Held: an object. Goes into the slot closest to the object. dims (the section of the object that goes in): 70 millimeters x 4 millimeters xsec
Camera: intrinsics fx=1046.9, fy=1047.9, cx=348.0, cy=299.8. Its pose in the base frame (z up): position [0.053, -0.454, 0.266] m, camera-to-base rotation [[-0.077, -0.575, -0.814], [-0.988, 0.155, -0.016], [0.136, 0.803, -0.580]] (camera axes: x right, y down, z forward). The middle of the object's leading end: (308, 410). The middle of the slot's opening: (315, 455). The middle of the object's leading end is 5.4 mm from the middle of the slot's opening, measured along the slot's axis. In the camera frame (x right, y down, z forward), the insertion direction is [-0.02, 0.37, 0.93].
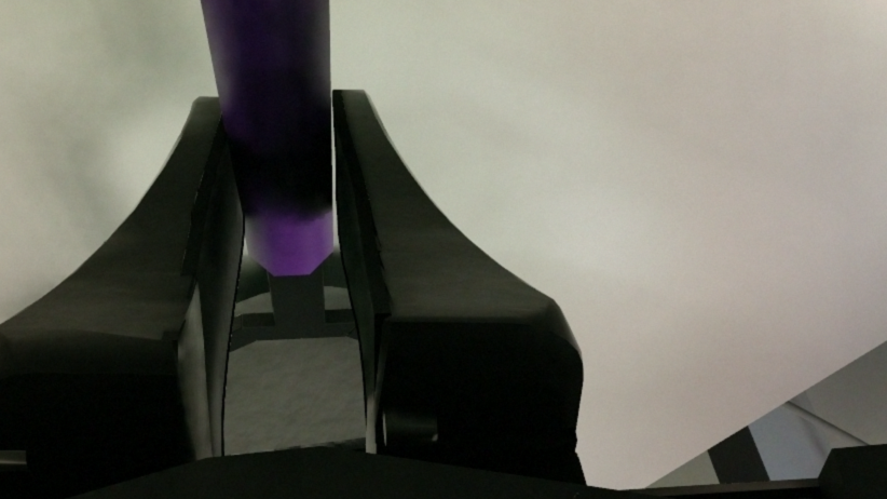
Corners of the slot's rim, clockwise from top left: (194, 459), (431, 428), (435, 452), (196, 483)
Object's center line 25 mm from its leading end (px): (306, 384)
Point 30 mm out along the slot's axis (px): (313, 430)
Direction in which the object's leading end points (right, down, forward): [-0.01, 0.39, 0.92]
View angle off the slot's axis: 13°
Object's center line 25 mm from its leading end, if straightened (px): (307, 386)
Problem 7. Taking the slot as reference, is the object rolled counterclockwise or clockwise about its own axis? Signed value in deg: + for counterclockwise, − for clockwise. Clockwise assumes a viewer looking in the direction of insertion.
-5
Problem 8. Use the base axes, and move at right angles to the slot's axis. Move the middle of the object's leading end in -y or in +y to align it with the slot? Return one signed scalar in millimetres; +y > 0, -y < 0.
0.0
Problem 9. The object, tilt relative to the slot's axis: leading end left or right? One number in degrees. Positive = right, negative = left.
1
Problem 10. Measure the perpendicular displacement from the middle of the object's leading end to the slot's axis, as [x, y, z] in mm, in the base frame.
[-3.1, 0.0, 12.5]
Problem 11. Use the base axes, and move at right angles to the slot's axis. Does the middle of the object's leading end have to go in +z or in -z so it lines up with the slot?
+z
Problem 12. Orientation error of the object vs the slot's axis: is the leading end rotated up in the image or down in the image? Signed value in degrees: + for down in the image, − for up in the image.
1
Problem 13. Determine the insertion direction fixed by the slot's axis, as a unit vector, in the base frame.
[-0.97, 0.06, -0.24]
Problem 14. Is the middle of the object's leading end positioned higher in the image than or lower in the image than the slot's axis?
Higher
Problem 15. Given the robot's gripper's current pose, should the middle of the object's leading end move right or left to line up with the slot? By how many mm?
2.0 mm right
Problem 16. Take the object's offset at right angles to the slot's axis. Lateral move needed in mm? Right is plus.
2.0 mm
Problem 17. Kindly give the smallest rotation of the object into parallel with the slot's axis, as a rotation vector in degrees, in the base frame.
[0, -1, 0]
